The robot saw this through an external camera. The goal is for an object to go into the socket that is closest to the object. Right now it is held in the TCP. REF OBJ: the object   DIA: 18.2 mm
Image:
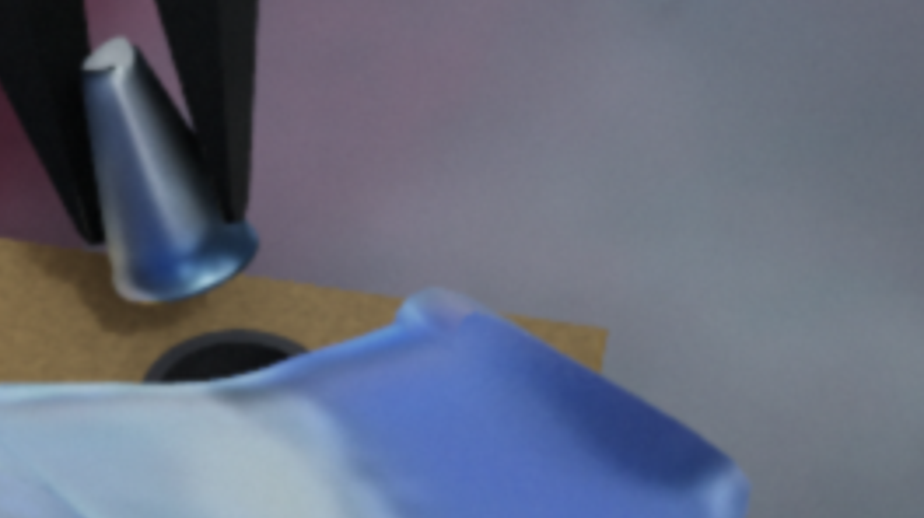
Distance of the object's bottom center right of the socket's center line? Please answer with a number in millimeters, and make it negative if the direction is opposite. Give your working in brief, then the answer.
Bottom at [185, 261], socket at [236, 400]
Gap along the axis ≈ 12.3 mm
Pushed straight in, it lands at [190, 329]
Its miss has a component of 41.7 px left
Scale that way ≈ 8.29 px/mm
Offset = 41.7 / 8.29 = 5.0 mm
=> -5.0
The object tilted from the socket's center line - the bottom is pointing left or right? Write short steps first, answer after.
Bottom at [185, 261]
30 mm back along its center line: [105, 49]
If it were straight, that would be at [171, 73]
The difference has a component of 66.1 px left
At about 9.06 px/mm, that's 66.1 / 9.06 = 7.3 mm
Its top leans asin(7.3 / 30) = 14° that way, so its bottom points right
=> Right
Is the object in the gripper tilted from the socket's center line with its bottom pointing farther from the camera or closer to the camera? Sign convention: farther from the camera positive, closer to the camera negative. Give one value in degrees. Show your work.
If it were straight, the object would be seen about 45° from end-on
It's seen about 62° from end-on
Its top leans 62 - 45 = 17° farther from the camera, so its bottom points closer to the camera
=> -17
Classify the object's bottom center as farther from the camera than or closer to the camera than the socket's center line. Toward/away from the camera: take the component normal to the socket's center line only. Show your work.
Bottom at [185, 261], socket at [236, 400]
Gap along the axis ≈ 12.3 mm
Pushed straight in, it lands at [190, 329]
Its miss has a component of 73.1 px farther from the camera
Scale that way ≈ 5.95 px/mm
Offset = 73.1 / 5.95 = 12.3 mm
=> Farther
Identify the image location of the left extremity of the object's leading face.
[113, 281]
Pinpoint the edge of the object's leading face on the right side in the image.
[259, 241]
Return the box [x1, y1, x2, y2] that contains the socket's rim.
[155, 341, 321, 462]
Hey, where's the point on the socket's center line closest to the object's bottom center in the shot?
[233, 332]
